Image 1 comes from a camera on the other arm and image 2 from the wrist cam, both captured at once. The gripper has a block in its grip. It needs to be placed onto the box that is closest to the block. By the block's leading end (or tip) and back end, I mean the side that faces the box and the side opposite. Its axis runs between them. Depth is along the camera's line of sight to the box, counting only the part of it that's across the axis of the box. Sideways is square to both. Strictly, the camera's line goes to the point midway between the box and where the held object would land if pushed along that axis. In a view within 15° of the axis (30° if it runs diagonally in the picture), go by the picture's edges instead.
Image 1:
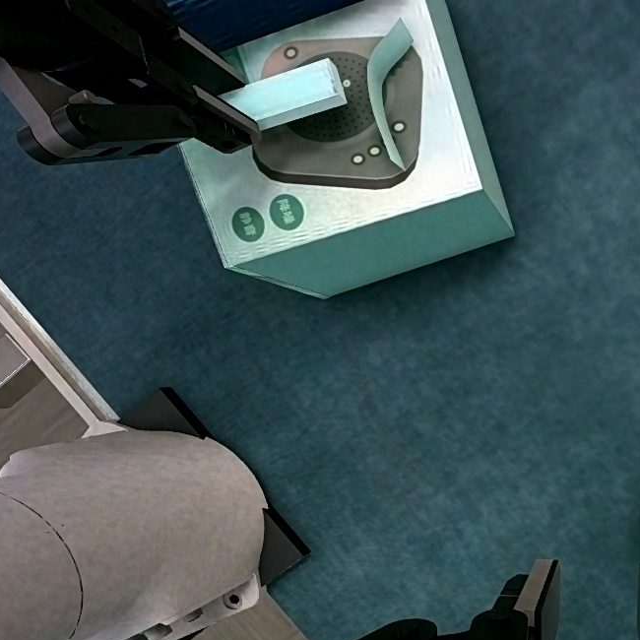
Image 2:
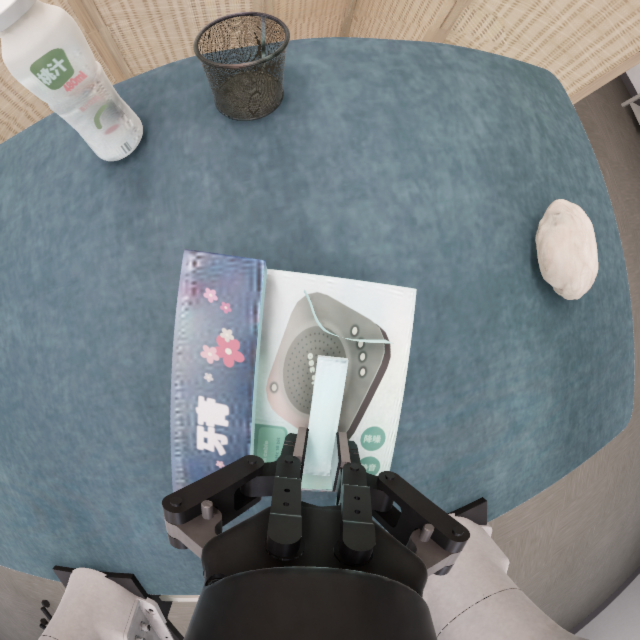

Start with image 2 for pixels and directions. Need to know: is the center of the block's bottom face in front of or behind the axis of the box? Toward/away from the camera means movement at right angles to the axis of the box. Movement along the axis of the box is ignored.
Behind
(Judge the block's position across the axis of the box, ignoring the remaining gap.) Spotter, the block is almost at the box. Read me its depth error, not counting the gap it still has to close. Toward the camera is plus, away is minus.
-6.9 mm
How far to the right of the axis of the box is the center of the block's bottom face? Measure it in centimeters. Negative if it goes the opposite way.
-1.17
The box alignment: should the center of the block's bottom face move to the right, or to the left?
Right
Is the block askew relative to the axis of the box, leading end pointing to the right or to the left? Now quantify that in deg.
Right, 6 degrees
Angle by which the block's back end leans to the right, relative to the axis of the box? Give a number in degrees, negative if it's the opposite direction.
-6
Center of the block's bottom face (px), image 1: (272, 108)
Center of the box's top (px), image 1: (317, 129)
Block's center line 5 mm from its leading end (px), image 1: (265, 102)
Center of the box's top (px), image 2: (331, 392)
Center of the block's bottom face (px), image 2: (324, 417)
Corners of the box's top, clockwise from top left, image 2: (265, 267), (417, 288), (385, 492), (245, 486)
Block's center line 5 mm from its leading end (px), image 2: (324, 419)
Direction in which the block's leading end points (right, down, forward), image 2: [0.00, -0.02, 1.00]
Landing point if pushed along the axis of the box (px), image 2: (320, 409)
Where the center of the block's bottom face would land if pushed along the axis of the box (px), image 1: (293, 125)
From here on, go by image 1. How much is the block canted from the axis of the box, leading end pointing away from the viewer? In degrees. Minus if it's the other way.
-6
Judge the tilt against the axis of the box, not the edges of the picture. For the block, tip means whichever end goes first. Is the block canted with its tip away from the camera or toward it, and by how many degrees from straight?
Tip toward the camera, 6°
